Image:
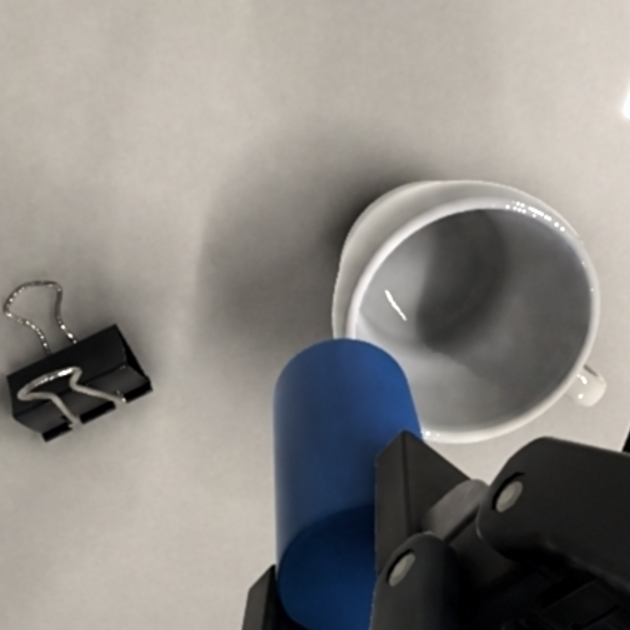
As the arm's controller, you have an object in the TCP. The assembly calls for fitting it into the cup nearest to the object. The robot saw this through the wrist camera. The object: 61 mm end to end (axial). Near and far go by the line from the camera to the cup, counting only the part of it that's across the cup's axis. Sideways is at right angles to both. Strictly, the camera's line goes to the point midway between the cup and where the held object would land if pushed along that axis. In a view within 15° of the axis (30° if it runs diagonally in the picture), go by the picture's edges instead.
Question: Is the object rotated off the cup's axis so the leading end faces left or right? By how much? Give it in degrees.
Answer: 7.0° right
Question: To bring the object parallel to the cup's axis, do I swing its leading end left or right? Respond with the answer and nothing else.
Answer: Left
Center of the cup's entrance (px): [473, 327]
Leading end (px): [341, 399]
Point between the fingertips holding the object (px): [373, 543]
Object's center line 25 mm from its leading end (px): [350, 462]
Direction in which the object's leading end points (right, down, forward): [-0.04, -0.43, 0.90]
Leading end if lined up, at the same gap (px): [500, 360]
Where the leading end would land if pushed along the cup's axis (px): [325, 363]
